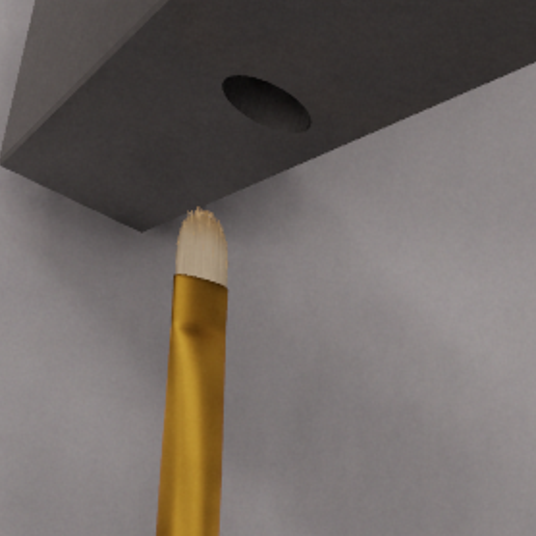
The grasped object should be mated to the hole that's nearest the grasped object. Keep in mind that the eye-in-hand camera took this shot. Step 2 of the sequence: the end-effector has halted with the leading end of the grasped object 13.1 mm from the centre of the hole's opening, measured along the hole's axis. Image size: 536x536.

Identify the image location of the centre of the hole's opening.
(267, 105)
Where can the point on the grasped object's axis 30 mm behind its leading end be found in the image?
(191, 475)
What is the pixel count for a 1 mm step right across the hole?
8.8
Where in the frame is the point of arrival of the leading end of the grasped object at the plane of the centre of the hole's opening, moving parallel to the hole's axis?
(237, 87)
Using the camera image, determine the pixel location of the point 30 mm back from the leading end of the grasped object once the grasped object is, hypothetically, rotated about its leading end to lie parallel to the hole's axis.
(138, 468)
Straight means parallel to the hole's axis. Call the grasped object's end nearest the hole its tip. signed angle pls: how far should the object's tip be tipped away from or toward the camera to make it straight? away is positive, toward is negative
-5°
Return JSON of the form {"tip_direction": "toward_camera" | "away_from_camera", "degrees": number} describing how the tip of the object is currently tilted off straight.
{"tip_direction": "away_from_camera", "degrees": 5}
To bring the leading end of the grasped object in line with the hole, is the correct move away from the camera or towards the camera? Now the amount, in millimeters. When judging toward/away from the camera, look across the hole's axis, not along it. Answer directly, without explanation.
Away, 2 mm
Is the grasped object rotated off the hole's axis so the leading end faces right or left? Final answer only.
Left
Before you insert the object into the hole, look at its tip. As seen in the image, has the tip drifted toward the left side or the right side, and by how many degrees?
The left side, 12 degrees
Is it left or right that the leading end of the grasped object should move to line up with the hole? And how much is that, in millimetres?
Right, 4 mm
